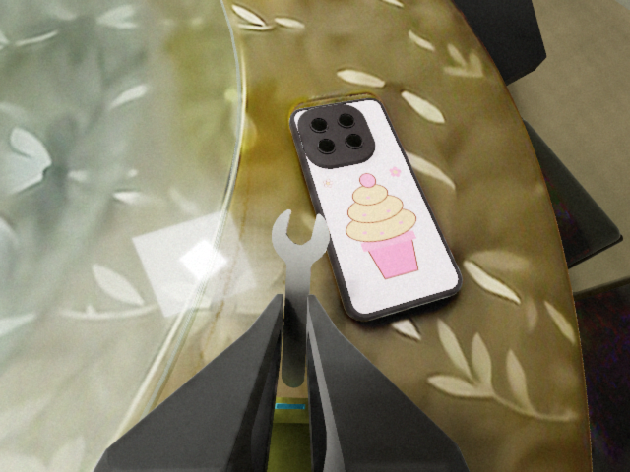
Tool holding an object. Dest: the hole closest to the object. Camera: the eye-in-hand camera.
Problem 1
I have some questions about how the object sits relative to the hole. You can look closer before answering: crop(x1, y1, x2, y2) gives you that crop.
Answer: crop(220, 290, 350, 420)
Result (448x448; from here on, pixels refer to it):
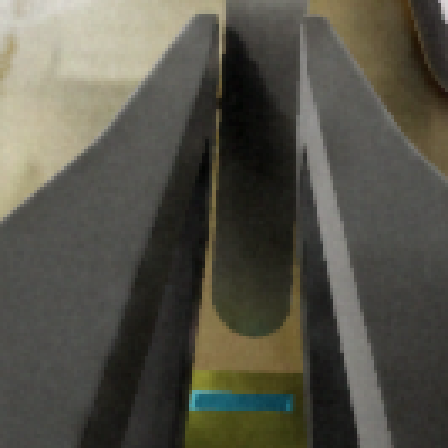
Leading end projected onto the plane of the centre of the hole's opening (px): (248, 370)
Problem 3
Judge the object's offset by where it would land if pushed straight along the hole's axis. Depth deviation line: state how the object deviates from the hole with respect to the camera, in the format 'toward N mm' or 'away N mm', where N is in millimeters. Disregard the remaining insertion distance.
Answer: away 5.3 mm
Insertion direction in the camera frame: [-0.06, 0.99, 0.11]
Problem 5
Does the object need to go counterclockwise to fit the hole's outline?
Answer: Yes
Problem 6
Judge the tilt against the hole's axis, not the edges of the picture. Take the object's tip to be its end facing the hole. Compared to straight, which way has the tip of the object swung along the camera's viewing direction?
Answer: Toward the camera
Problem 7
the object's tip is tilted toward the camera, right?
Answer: yes
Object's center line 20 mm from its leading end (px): (257, 180)
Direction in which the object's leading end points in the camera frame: [-0.05, 1.00, 0.03]
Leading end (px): (250, 333)
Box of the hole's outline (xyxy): [194, 392, 288, 410]
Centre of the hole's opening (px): (242, 401)
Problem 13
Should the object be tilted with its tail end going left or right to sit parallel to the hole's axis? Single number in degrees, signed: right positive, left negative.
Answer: 0
